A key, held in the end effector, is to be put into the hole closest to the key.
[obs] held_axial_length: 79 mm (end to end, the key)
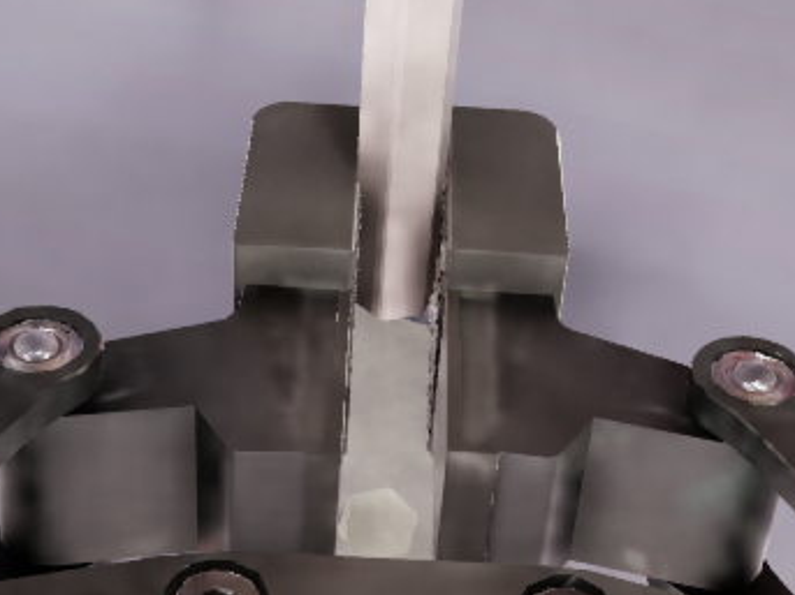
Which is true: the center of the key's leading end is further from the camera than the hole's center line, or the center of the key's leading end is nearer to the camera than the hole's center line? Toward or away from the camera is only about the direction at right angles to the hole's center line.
further

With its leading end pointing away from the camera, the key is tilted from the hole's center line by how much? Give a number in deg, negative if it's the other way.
-15.9

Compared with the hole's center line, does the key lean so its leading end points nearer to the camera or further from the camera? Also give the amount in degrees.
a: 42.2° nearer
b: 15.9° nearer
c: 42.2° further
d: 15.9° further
b

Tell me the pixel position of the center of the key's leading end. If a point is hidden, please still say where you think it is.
(392, 295)

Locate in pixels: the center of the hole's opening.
(377, 524)

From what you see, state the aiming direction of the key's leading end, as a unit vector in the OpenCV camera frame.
[-0.06, 0.71, 0.70]

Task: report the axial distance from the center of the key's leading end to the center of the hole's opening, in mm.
34.1 mm

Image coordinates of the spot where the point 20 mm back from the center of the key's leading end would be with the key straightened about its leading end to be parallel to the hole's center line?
(405, 133)

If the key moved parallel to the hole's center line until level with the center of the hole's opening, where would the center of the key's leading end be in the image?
(377, 483)

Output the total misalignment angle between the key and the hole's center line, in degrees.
15.9°
